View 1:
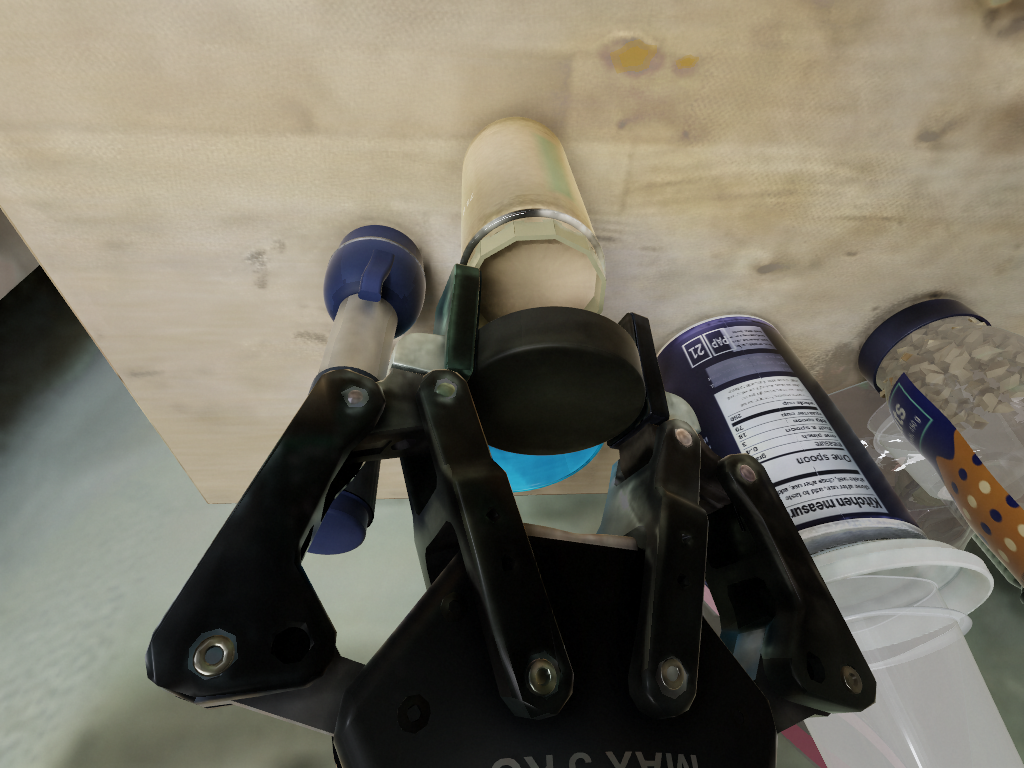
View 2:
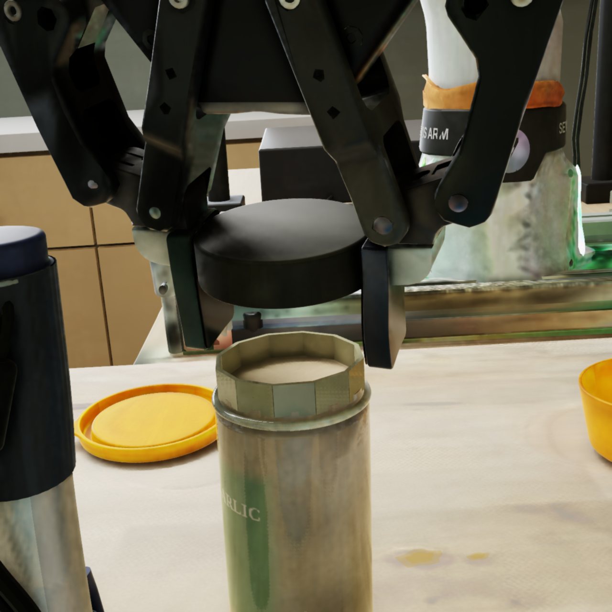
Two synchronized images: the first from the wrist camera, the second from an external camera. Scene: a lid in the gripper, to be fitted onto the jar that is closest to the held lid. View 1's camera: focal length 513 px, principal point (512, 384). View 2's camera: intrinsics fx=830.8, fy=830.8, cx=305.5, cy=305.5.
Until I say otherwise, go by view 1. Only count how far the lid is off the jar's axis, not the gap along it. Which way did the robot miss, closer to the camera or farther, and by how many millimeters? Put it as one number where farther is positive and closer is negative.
+5 mm
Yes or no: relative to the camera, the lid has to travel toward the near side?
Yes
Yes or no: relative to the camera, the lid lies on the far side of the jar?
Yes
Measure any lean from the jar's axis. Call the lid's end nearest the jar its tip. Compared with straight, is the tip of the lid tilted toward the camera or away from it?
The tip is tilted 8° toward the camera.
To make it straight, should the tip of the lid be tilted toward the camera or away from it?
The tip should be tilted 8° away from the camera.
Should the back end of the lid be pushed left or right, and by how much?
Right, 3°
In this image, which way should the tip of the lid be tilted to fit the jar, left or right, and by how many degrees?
Left, 3 degrees
